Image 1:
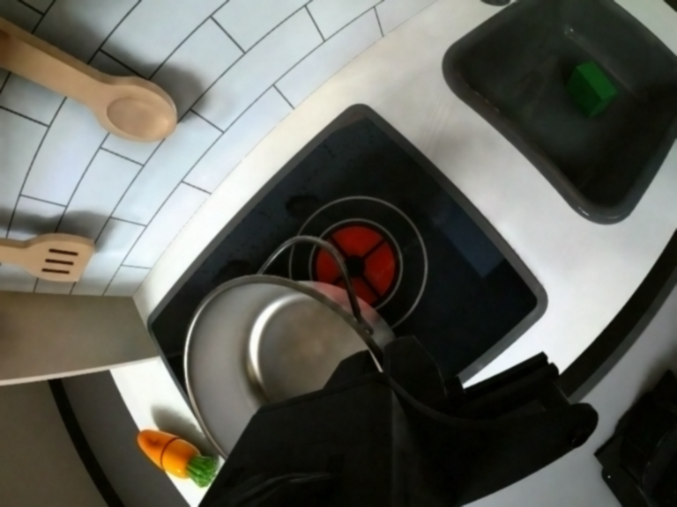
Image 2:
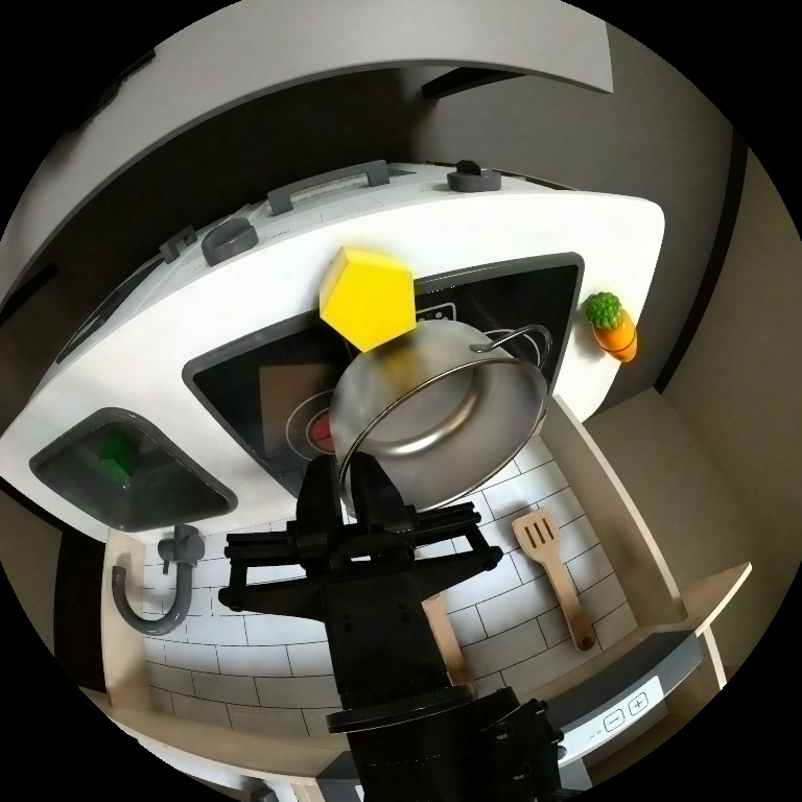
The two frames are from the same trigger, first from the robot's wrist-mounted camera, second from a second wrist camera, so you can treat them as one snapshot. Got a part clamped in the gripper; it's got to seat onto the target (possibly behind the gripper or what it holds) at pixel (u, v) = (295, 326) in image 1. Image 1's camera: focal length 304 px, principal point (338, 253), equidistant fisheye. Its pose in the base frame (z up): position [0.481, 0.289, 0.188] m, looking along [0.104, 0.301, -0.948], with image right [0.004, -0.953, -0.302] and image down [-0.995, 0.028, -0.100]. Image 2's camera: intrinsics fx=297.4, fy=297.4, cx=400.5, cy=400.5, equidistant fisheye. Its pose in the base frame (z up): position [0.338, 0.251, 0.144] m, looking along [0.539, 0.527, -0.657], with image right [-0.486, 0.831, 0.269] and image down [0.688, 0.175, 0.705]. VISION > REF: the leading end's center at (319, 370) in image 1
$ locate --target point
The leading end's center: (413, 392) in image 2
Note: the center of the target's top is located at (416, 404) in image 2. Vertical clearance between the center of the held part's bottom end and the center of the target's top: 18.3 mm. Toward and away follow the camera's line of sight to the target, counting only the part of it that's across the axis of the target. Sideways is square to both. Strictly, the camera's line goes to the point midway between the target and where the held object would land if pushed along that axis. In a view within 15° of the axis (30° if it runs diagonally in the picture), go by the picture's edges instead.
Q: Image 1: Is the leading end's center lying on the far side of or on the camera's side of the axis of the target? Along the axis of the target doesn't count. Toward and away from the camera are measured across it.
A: camera's side
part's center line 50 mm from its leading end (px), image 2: (452, 454)

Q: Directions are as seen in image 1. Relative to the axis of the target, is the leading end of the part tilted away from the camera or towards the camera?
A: towards

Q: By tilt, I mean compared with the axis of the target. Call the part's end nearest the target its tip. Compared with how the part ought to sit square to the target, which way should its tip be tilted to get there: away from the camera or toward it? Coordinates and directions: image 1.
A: Away from the camera
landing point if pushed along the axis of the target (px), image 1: (329, 363)
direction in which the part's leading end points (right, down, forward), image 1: [0.38, 0.00, 0.92]

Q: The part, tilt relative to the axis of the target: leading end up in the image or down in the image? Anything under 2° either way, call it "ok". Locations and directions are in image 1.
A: up

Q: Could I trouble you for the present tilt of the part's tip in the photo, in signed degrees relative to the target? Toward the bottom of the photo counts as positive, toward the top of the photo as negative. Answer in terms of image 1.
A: -3°
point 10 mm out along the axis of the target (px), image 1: (288, 328)

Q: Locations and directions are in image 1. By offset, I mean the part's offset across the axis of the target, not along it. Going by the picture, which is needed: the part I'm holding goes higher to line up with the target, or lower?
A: higher
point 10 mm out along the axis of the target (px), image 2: (420, 414)
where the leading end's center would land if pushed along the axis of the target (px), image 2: (405, 373)

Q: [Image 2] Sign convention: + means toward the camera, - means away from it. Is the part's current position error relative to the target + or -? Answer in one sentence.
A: The error is +.

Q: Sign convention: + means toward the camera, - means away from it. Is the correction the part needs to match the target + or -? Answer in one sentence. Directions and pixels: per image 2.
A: The correction is -.
